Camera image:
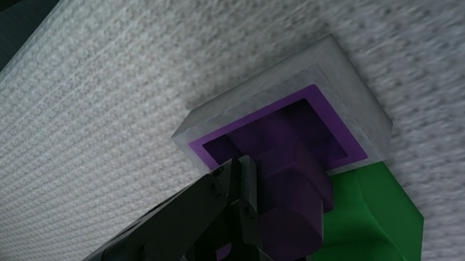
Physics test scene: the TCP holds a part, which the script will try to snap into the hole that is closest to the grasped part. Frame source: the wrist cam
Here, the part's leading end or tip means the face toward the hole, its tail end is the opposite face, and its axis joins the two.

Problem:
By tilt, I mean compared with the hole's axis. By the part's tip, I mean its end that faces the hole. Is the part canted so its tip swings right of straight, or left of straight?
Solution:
Left

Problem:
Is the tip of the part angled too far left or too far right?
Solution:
Too far left

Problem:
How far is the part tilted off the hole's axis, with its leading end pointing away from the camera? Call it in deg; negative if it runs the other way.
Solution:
10

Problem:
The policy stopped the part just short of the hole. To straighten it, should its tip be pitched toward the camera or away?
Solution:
Its tip should be pitched toward the camera.
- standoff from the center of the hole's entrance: 9.4 mm
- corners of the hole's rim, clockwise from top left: (201, 144), (304, 97), (349, 156), (241, 190)
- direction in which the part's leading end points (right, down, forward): [0.17, -0.55, 0.82]

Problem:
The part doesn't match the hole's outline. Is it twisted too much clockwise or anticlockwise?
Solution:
clockwise

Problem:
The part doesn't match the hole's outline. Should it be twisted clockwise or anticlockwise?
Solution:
anticlockwise
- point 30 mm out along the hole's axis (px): (247, 195)

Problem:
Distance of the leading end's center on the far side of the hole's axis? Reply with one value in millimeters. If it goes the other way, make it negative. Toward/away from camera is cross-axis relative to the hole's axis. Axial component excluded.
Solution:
15.4

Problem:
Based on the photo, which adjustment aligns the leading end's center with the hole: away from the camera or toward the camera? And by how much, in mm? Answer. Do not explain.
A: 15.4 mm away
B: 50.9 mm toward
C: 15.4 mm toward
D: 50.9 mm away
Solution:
C
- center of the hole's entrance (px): (269, 150)
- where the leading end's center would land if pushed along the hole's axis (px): (266, 172)
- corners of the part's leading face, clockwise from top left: (192, 189), (297, 135), (334, 182), (229, 227)
